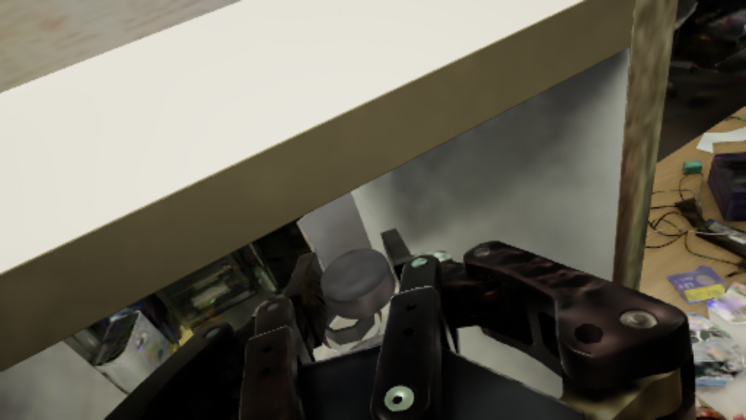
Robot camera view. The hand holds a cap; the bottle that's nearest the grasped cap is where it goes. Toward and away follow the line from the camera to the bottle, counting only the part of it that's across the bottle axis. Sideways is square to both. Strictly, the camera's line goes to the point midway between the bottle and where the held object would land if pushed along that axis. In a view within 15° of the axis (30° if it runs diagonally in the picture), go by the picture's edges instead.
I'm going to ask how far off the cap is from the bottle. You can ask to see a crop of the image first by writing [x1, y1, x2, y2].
[300, 220, 450, 370]
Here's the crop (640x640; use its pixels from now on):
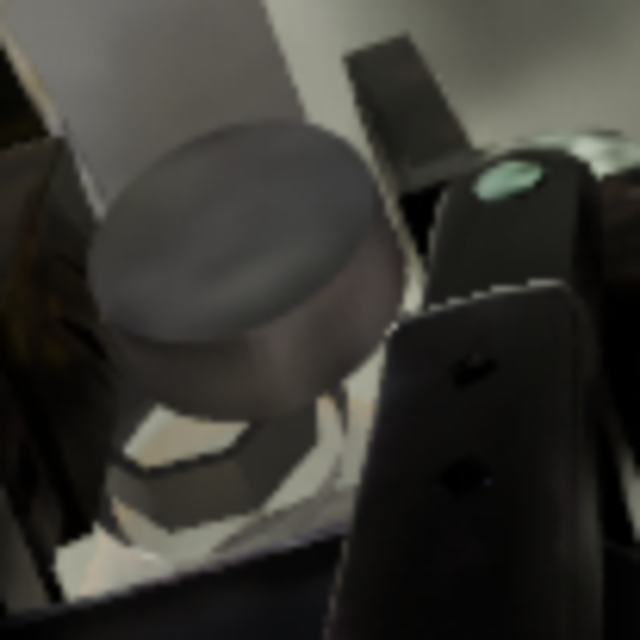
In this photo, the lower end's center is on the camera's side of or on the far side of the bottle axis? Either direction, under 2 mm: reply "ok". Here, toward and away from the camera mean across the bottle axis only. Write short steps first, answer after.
Lower end at [266, 303], bottle at [185, 380]
Gap along the axis ≈ 3.1 mm
Pushed straight on, it lands at [275, 325]
Its miss has a component of 9.3 px away from the camera
Scale that way ≈ 7.6 px/mm
Offset = 9.3 / 7.6 = 1.2 mm
Answer: ok
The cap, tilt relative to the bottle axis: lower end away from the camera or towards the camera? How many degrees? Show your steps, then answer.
Lower end at [266, 303]
10 mm back along its center line: [232, 230]
If it were straight, that would be at [233, 229]
The difference has a component of 0.4 px away from the camera
At about 7.33 px/mm, that's 0.4 / 7.33 = 0.1 mm
Its top leans asin(0.1 / 10) = 1° that way, so its lower end points towards the camera
Answer: 1 deg towards
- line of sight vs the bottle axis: 45 deg
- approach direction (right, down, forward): [0.28, 0.78, 0.56]
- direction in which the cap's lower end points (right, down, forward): [0.29, 0.78, 0.56]
